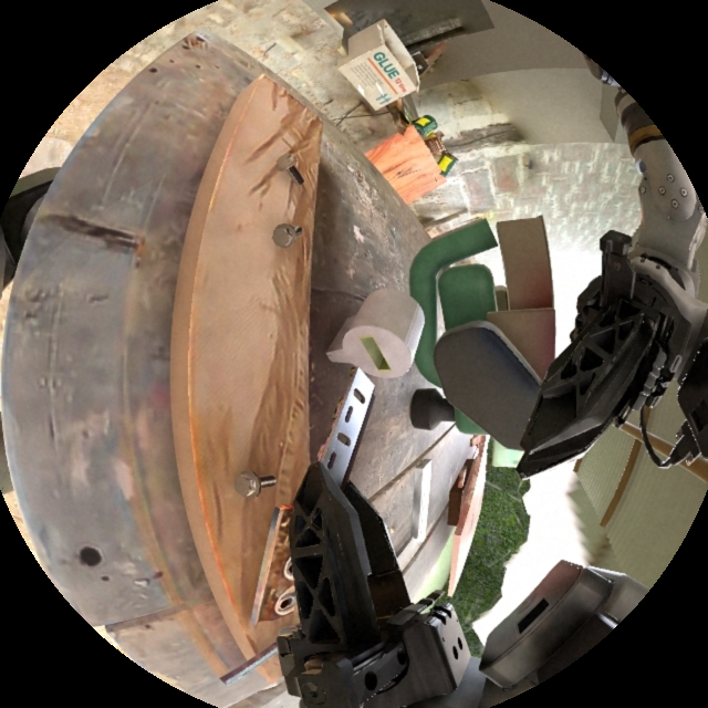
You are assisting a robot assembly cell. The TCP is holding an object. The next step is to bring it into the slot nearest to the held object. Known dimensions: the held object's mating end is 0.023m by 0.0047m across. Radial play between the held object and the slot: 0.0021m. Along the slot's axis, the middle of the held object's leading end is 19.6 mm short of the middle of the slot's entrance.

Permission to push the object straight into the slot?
Not yet. Swing the object's tail end 5° to the left and 5° nearer to the camera, pivoting on its leading end. Then guide it straight in.
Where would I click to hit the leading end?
[365, 378]
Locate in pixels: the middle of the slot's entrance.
[375, 354]
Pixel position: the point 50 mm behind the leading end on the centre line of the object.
[335, 462]
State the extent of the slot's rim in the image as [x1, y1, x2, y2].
[360, 337, 390, 369]
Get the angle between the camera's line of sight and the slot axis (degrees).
51°
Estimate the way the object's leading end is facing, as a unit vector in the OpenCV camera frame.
[0.31, -0.78, 0.54]
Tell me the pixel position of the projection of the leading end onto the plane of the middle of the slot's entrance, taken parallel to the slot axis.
[376, 354]
